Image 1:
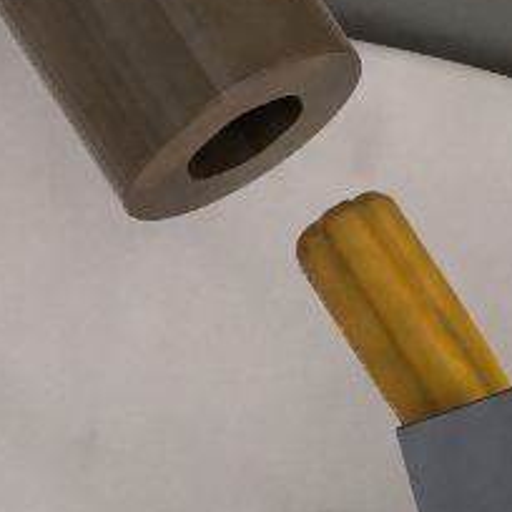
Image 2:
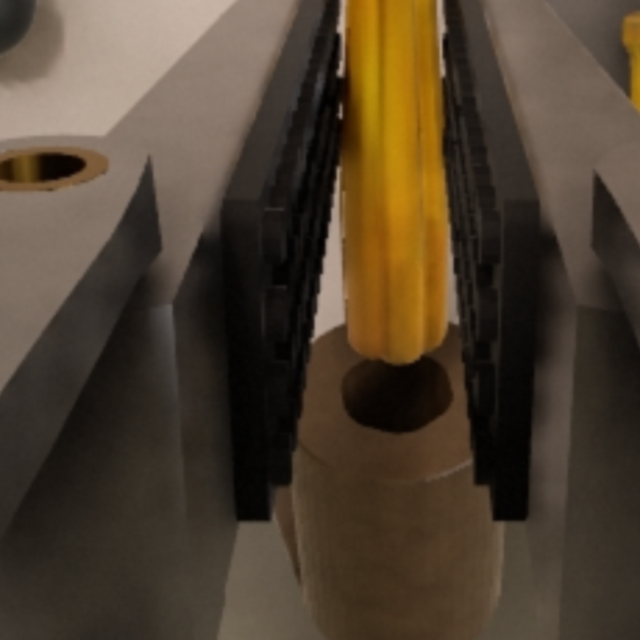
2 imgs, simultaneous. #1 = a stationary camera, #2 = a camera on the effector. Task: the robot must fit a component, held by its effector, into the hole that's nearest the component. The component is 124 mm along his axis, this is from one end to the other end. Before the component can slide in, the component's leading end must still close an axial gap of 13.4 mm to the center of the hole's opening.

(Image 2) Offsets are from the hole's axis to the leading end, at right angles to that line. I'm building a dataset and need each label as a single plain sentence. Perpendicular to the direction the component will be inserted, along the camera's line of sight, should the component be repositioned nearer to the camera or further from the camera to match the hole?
It should be repositioned further from the camera.

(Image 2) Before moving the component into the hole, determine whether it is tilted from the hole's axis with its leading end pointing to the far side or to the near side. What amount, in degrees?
0.7° to the near side

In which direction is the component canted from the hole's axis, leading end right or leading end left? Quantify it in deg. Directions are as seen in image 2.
0.4° left

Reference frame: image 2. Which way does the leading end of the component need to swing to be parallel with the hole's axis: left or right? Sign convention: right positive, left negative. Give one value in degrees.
+0.4

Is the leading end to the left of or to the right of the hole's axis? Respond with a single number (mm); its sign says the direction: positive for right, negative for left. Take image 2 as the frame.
+0.1

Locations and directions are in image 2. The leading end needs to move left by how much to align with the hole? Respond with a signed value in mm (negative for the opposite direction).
+0.1

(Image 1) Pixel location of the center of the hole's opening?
(245, 137)

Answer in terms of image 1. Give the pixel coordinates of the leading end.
(335, 216)

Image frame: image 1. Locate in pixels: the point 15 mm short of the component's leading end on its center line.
(409, 329)

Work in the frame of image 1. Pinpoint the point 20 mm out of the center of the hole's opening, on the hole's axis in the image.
(343, 285)

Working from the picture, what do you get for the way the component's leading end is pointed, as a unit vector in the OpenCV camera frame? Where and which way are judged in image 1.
[-0.53, -0.80, 0.29]

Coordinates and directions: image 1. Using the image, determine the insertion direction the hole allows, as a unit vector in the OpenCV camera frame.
[-0.54, -0.79, 0.29]

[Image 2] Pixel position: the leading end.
(395, 337)

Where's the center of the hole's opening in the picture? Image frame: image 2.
(396, 390)

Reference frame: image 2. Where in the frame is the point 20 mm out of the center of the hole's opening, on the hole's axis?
(393, 279)

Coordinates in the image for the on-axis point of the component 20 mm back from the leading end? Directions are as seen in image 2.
(393, 212)

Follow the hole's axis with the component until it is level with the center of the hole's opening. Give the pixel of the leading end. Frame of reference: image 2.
(397, 410)

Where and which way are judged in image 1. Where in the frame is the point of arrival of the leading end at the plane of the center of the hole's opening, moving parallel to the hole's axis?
(269, 118)

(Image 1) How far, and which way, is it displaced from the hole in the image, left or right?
3.4 mm right

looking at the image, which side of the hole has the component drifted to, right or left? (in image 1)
right
